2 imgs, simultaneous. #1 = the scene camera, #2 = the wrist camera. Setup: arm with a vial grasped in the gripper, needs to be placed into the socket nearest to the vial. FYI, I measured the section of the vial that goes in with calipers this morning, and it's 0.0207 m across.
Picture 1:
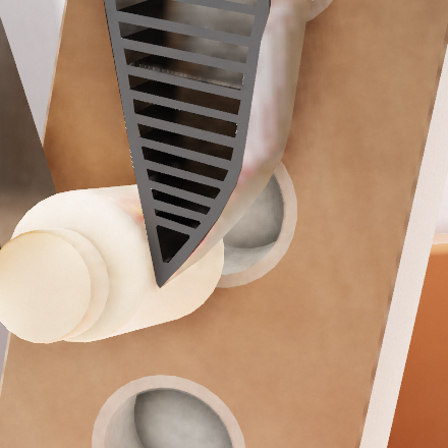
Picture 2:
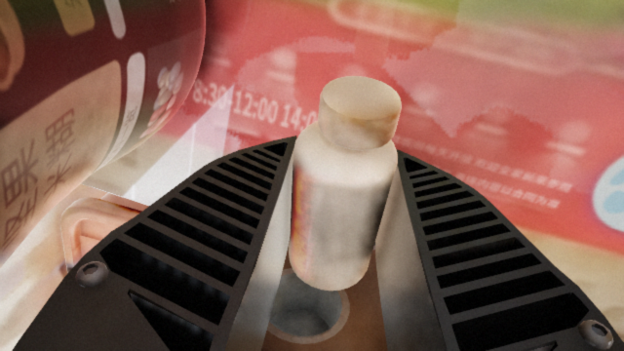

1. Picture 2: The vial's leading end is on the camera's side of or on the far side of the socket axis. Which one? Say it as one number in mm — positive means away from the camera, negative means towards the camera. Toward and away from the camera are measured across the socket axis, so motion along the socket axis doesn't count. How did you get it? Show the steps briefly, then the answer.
Picture 2: leading end at (328, 258), socket at (302, 302)
Picture 1: leading end at (161, 251), socket at (215, 206)
Let g be the gap along the axis, d the offset away from picture 2's camera, and s the offset to the right in picture 2
s ≈ 5.0 mm
In picture 2 it looks 11.5 mm out along the axis: 0.65 g + 0.76 d - 0.02 s = 11.5
In picture 1 it looks -0.4 mm across the axis (down is positive): 0.86 d - 0.52 s = -0.4
Solving: g = 14.9 mm, d = 2.6 mm
So: +2.6
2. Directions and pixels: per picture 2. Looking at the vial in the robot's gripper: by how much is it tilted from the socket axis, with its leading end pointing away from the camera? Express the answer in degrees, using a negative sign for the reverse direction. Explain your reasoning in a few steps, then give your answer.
If it were straight, the vial would be seen about 47° from end-on
It's seen about 36° from end-on
Its rear end leans 47 - 36 = 11° towards the camera, so its leading end points away from the camera
So: +11
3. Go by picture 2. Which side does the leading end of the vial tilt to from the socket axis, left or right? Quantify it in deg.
0 degrees
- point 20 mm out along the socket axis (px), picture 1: (179, 238)
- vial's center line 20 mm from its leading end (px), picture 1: (117, 260)
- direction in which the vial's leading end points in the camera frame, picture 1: [0.25, -0.06, 0.97]
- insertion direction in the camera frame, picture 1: [0.22, -0.25, 0.94]
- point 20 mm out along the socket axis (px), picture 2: (309, 247)
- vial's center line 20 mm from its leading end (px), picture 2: (337, 206)
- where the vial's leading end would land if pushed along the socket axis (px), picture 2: (321, 297)
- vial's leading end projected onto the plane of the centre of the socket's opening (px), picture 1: (188, 227)
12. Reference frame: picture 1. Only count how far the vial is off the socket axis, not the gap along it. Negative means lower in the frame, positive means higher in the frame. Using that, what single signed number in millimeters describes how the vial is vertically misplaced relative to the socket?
-3.6 mm
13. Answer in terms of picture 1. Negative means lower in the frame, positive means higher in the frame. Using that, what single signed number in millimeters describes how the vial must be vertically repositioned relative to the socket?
+3.6 mm
